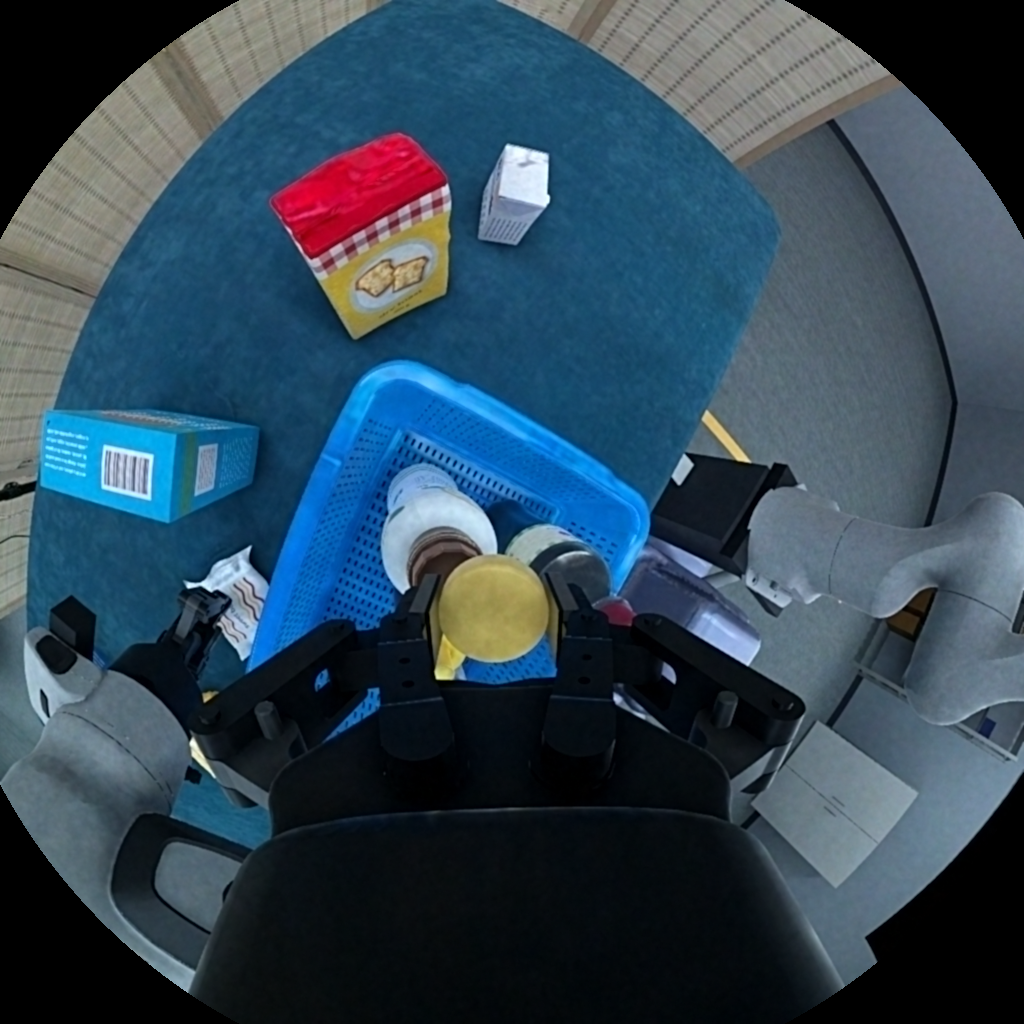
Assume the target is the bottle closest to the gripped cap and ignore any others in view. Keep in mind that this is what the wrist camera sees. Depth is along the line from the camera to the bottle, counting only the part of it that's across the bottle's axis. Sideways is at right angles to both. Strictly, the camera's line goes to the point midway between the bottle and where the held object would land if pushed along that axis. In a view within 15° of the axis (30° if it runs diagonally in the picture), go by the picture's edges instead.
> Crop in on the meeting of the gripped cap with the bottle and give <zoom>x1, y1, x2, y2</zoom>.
<zoom>330, 470, 540, 680</zoom>
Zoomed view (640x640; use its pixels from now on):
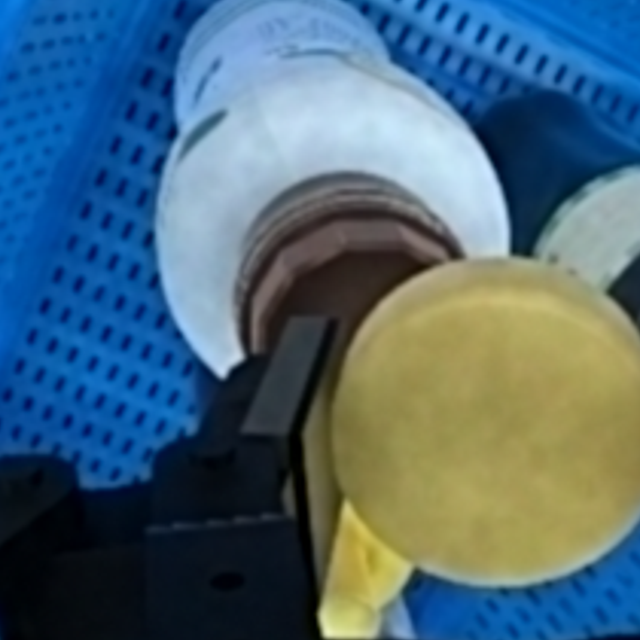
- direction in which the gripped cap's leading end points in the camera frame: [-0.04, -0.21, 0.98]
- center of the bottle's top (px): [370, 349]
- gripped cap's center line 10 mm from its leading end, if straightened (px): [517, 436]
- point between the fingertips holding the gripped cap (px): [497, 401]
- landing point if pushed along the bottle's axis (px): [456, 325]

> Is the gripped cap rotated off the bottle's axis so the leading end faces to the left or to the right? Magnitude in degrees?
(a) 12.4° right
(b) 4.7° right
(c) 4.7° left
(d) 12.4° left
a

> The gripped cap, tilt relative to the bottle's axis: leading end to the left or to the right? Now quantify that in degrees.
right, 12.4°
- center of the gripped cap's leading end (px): [498, 401]

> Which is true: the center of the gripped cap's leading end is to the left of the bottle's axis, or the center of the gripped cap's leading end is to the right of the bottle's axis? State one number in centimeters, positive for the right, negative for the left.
1.30

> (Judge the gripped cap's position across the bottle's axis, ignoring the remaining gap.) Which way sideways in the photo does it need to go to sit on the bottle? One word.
left
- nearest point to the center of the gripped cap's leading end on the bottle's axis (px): [399, 430]
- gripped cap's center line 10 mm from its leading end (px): [498, 436]
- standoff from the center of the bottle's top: 2.69 cm

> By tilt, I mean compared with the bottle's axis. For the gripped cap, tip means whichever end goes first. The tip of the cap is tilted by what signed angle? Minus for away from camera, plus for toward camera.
-5.3°
